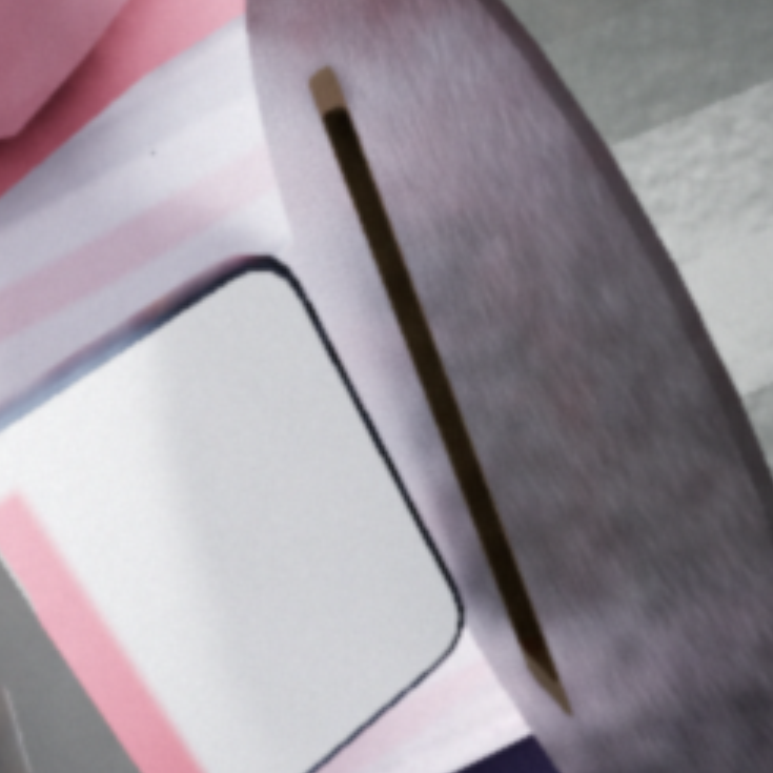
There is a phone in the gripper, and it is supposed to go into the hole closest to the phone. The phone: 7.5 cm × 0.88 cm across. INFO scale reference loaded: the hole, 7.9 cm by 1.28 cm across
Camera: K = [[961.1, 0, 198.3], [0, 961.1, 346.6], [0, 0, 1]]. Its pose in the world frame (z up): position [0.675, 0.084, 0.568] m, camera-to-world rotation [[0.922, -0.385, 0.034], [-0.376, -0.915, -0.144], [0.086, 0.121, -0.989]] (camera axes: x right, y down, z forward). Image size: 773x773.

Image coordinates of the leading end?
(374, 441)

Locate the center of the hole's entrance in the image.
(441, 401)

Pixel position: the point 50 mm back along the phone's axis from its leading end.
(111, 639)

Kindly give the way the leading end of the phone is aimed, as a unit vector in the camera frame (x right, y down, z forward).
[0.80, -0.54, 0.27]

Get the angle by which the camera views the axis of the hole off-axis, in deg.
76°

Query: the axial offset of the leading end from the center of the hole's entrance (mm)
5.5 mm

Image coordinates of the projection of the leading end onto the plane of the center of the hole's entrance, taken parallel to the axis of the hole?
(406, 428)

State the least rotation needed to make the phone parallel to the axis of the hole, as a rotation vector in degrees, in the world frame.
[0, -15, -9]

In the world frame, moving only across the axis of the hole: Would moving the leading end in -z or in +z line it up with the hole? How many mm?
+z, 26.1 mm

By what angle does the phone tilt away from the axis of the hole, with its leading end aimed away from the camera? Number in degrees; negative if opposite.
12

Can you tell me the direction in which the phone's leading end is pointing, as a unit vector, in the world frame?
[0.95, 0.15, -0.26]

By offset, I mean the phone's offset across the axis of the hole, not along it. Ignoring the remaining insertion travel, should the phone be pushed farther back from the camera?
No.

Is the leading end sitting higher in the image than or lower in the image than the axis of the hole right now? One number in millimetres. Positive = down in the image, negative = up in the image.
1.5

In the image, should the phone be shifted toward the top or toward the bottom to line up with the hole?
Toward the top

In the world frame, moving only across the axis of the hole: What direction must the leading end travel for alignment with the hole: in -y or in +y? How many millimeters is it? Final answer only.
+y, 9.7 mm

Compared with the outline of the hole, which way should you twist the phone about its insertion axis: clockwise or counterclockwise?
Twist it counterclockwise.

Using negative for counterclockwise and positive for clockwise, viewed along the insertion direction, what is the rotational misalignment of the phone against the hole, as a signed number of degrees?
+7°

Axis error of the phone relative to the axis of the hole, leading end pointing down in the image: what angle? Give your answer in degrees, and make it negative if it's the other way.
-13

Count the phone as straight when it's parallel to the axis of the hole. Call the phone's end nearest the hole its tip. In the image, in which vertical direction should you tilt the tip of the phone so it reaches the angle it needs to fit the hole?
Down

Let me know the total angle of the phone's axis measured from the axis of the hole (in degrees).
18°
